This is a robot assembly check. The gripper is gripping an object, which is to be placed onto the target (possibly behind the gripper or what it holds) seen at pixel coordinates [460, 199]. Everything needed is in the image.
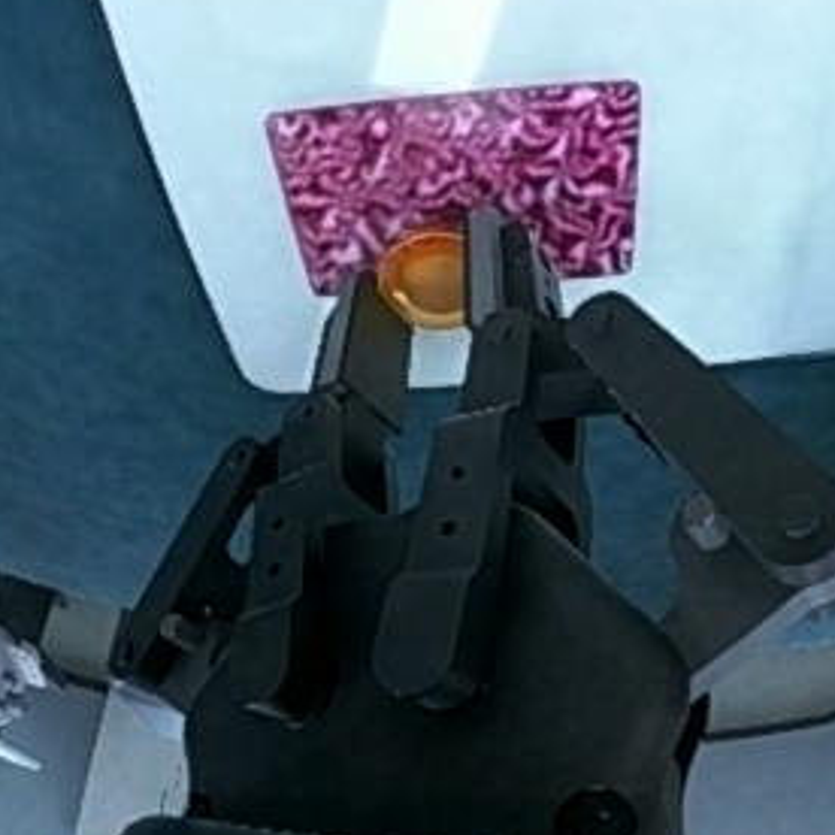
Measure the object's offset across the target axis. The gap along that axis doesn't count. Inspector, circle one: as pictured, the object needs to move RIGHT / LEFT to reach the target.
Right
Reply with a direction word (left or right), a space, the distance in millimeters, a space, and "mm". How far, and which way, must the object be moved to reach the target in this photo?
right 4.5 mm
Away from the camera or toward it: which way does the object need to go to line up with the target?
toward
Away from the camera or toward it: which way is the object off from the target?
away
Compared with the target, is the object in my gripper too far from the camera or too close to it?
It's too far from the camera.
